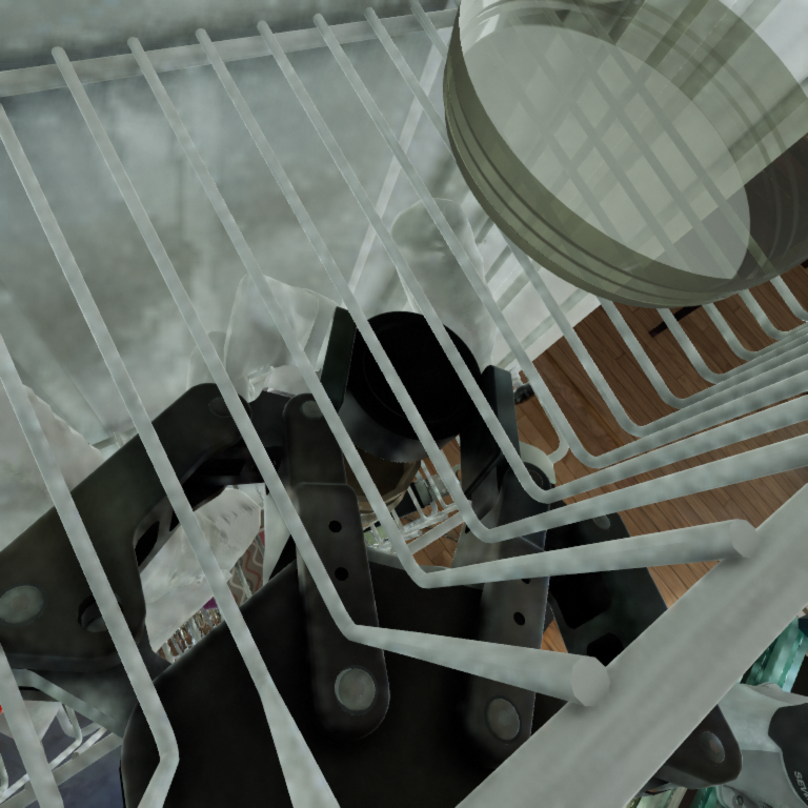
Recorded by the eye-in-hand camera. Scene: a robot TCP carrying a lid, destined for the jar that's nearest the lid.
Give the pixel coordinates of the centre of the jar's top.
[368, 447]

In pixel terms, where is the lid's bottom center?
[395, 398]

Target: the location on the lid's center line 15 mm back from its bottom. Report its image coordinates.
[412, 376]

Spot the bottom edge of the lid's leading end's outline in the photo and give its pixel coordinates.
[397, 463]

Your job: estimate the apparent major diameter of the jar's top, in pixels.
112 px

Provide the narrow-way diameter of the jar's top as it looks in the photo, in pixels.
104 px

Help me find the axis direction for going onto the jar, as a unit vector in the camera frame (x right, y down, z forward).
[-0.27, 0.35, 0.90]

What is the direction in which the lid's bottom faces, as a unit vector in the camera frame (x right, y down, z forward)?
[-0.35, 0.44, 0.82]

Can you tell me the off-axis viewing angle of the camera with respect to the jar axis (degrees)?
21 deg

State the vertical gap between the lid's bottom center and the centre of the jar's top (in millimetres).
18.5 mm

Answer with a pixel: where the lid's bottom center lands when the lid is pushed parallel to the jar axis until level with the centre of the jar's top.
[381, 417]

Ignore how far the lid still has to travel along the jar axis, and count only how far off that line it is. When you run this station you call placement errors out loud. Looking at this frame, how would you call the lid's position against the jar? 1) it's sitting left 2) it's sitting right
2

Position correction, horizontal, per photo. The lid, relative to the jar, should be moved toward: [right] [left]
Left

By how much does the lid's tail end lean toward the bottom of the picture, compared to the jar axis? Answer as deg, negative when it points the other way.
-6

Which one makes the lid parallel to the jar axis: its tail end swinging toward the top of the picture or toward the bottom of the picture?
down

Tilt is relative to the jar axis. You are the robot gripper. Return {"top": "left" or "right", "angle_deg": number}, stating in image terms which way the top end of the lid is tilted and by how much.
{"top": "right", "angle_deg": 5}

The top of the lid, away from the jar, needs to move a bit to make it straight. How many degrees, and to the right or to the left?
5° to the left

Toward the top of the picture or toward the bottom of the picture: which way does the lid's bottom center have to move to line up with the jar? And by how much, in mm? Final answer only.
down, 11.3 mm

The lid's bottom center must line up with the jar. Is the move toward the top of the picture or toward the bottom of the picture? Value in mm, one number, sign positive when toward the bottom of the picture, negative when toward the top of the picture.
11.3
